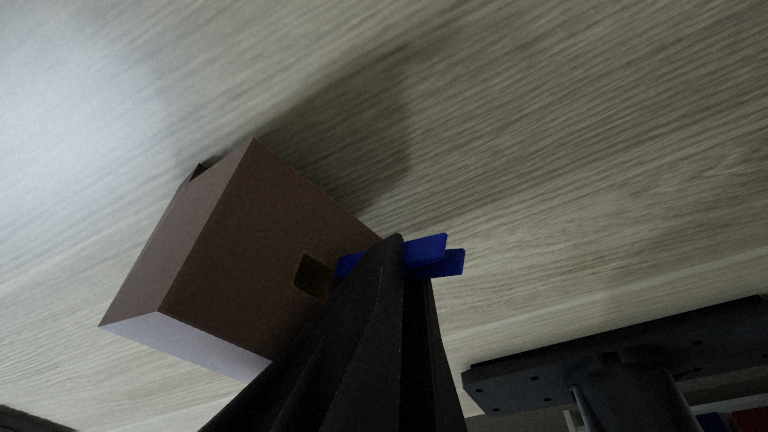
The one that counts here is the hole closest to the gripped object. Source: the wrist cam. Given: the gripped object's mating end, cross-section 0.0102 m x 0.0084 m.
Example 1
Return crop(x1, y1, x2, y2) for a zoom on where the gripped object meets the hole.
crop(220, 170, 430, 380)
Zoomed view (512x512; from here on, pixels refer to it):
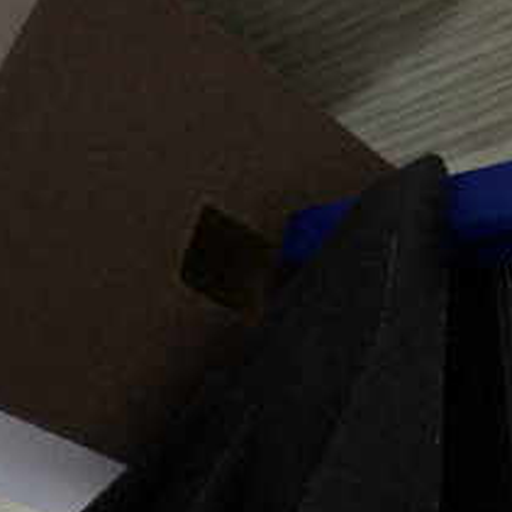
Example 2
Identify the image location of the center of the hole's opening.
[230, 262]
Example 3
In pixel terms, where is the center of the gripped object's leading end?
[304, 250]
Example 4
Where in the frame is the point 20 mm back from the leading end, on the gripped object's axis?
[408, 232]
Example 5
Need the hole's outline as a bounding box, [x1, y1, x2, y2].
[176, 199, 278, 325]
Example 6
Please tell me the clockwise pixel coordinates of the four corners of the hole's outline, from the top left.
[205, 199], [278, 247], [254, 325], [176, 279]
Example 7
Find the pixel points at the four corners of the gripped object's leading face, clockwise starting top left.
[289, 211], [334, 241], [319, 289], [273, 260]
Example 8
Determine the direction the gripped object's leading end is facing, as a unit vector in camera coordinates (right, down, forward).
[-0.73, 0.21, 0.65]
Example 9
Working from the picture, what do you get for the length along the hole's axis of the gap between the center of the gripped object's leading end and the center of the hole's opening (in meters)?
0.0029
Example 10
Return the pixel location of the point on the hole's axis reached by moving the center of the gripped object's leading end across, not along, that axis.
[243, 259]
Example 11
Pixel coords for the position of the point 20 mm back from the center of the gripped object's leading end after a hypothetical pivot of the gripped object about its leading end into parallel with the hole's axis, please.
[409, 225]
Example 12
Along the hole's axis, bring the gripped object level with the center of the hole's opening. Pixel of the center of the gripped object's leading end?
[291, 253]
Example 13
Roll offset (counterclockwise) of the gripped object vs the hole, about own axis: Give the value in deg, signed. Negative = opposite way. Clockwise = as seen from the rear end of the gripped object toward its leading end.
0
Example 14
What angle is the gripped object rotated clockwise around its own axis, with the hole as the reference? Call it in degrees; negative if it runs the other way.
0
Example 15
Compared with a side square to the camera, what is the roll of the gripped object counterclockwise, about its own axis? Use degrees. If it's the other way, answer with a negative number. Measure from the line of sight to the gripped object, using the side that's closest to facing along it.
-35
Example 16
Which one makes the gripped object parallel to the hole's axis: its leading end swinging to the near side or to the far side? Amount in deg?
2° to the near side
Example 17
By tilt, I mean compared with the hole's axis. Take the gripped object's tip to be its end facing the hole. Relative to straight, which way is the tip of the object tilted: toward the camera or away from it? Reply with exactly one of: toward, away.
away
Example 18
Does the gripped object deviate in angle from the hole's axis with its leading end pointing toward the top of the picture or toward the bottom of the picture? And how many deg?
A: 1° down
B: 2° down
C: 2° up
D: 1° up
C
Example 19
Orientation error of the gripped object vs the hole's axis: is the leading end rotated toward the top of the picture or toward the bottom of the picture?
Up
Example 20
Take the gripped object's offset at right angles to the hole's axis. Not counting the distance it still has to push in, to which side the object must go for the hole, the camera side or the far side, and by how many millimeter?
To the camera side, 11.2 mm.
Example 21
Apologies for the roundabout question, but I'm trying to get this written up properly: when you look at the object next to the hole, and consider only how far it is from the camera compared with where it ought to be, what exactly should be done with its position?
Move it closer to the camera
